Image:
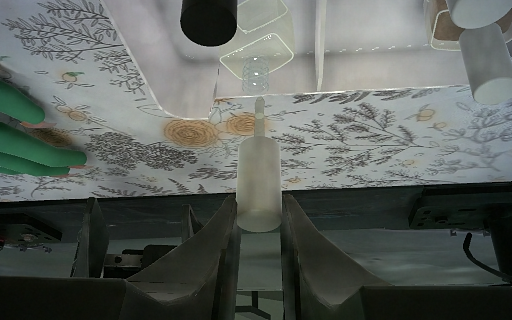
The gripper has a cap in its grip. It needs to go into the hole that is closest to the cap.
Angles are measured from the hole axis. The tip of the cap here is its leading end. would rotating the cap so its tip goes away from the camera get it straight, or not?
no

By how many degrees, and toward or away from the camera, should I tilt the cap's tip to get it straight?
9 degrees, toward the camera.

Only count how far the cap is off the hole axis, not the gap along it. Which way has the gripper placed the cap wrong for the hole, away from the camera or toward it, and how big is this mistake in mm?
Toward the camera, 2.1 mm.

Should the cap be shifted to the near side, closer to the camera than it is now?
No

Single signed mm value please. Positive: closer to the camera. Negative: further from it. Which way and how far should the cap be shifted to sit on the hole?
-2.1

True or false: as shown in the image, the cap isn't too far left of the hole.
True

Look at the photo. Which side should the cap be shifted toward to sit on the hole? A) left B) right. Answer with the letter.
A
